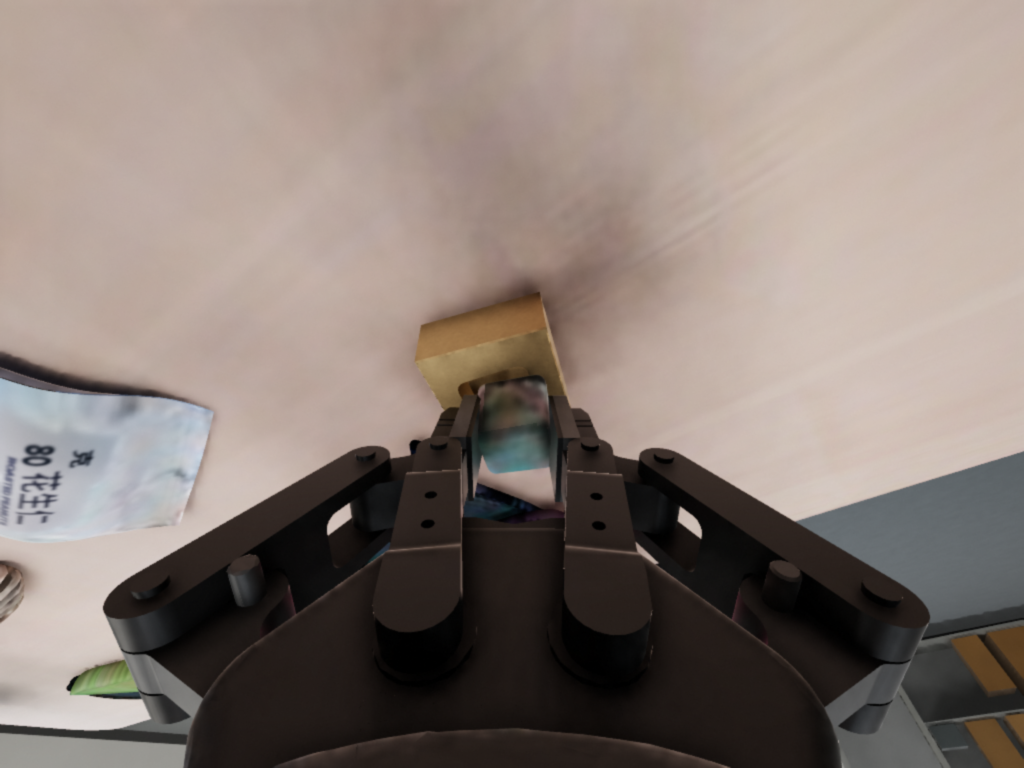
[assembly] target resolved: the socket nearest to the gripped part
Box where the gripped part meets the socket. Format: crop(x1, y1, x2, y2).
crop(440, 310, 620, 490)
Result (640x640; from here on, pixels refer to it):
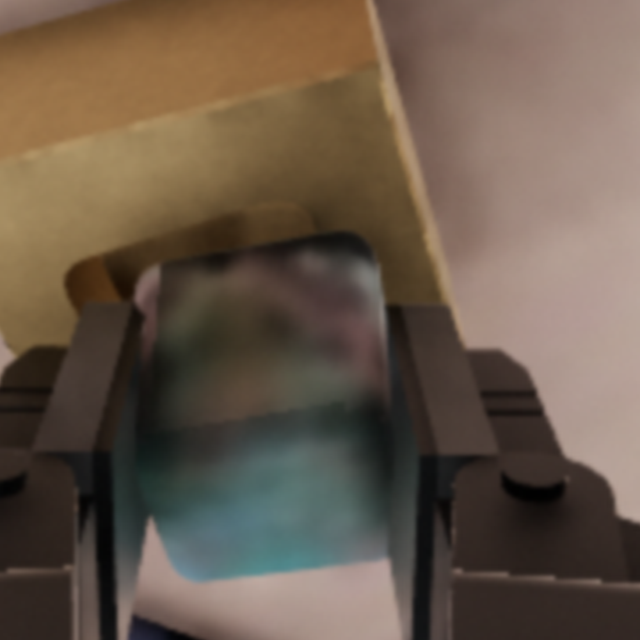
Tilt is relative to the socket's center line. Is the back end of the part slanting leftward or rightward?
It slants leftward.
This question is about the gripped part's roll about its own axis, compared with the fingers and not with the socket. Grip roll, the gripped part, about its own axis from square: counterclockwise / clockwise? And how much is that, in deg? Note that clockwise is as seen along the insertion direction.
Counterclockwise, 11 deg
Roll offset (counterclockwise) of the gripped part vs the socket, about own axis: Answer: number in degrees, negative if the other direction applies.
-5
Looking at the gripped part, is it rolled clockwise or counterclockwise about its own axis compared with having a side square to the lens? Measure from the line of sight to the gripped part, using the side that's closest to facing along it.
Counterclockwise
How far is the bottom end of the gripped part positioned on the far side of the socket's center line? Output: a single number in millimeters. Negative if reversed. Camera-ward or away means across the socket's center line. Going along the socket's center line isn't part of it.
-1.3
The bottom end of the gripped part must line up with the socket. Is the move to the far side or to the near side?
Far side
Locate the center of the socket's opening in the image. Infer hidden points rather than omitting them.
(215, 321)
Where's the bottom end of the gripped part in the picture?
(270, 317)
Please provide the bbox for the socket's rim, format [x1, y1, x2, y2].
[45, 193, 368, 431]
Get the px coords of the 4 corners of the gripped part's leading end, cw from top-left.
(132, 248), (365, 217), (397, 381), (187, 405)
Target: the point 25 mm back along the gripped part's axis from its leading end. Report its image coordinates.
(268, 505)
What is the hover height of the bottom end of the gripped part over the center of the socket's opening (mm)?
1.2 mm
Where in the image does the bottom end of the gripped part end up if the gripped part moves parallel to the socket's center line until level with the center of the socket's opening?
(269, 309)
